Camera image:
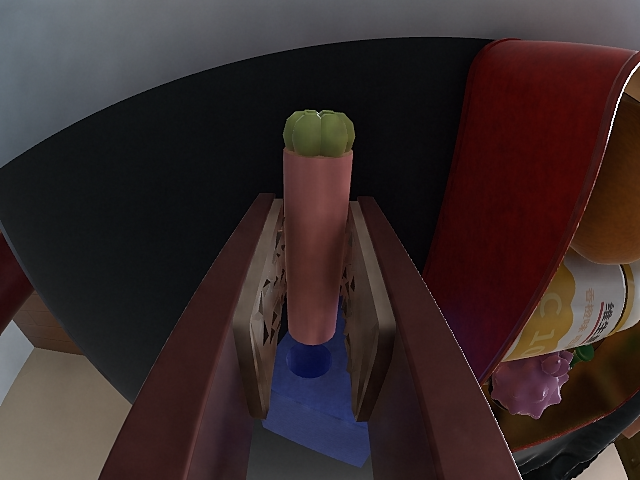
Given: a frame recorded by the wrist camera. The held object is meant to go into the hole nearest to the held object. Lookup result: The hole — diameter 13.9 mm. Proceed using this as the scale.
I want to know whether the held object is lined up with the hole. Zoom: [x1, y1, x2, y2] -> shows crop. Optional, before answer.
[120, 100, 430, 410]
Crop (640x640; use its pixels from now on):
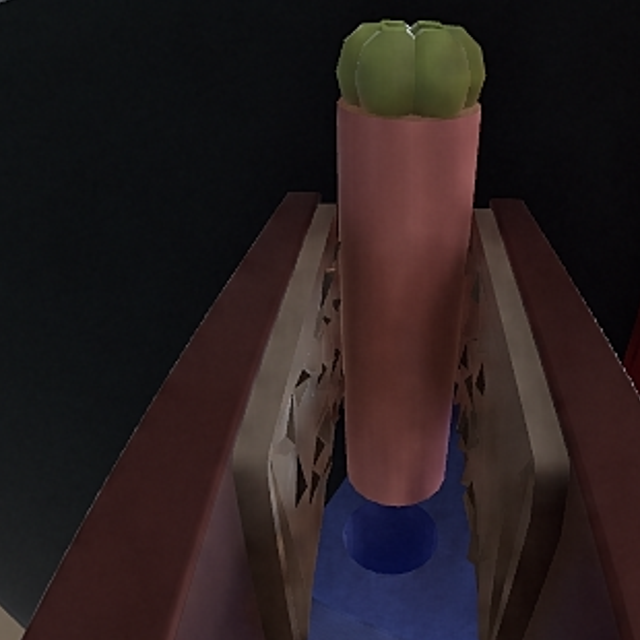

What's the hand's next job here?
Tilt the held object's rear end 3° to the near side, pivoting on its leading end. Move the held object 0.5 mm to the far side. Then push it straight in.
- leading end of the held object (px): [396, 477]
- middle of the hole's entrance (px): [390, 534]
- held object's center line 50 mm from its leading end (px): [410, 81]
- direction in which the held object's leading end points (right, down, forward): [-0.04, 0.86, 0.50]
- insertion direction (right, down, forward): [-0.05, 0.84, 0.54]
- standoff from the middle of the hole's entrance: 14.0 mm
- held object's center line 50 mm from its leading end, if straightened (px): [415, 87]
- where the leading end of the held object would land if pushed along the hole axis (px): [393, 537]
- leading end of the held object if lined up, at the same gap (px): [393, 474]
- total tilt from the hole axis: 3°
